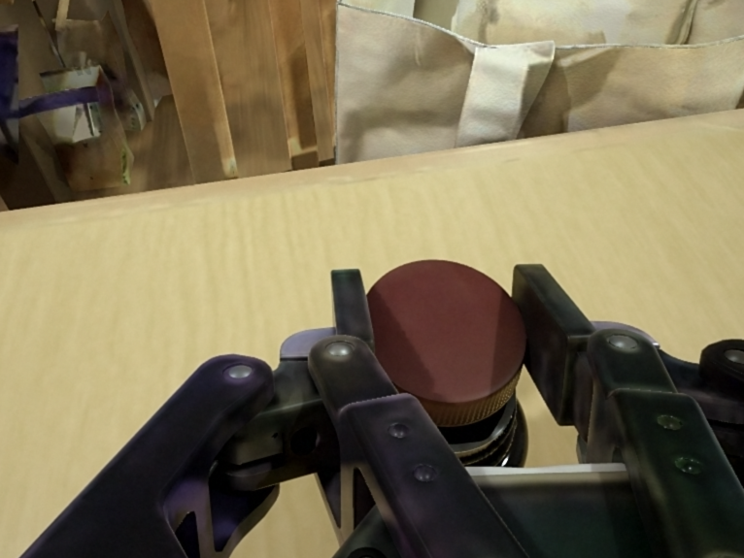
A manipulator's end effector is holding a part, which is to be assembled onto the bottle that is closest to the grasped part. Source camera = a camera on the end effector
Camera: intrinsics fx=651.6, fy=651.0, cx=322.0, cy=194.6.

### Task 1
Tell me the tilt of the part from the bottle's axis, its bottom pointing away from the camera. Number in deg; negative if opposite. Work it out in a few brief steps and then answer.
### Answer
If it were straight, the part would be seen about 32° from end-on
It's seen about 31° from end-on
Its tail end leans 32 - 31 = 1° nearer to the camera, so its bottom points further from the camera
Answer: 1
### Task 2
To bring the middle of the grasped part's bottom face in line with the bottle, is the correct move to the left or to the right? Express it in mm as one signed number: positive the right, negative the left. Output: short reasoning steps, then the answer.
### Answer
Bottom at (436, 347), bottle at (444, 384)
Gap along the axis ≈ 6.8 mm
Pushed straight on, it lands at (435, 361)
Its miss has a component of 10.9 px to the left
Scale that way ≈ 3.98 px/mm
Offset = 10.9 / 3.98 = 2.7 mm
Answer: 2.7
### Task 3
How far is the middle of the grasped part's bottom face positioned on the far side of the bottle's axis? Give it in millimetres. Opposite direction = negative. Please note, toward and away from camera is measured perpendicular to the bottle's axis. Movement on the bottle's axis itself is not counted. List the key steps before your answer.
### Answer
Bottom at (436, 347), bottle at (444, 384)
Gap along the axis ≈ 6.8 mm
Pushed straight on, it lands at (435, 361)
Its miss has a component of 21.2 px further from the camera
Scale that way ≈ 3.46 px/mm
Offset = 21.2 / 3.46 = 6.1 mm
Answer: 6.1
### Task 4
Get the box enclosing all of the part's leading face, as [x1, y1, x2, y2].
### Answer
[354, 280, 520, 427]
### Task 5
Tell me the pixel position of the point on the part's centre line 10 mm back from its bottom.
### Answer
(441, 326)
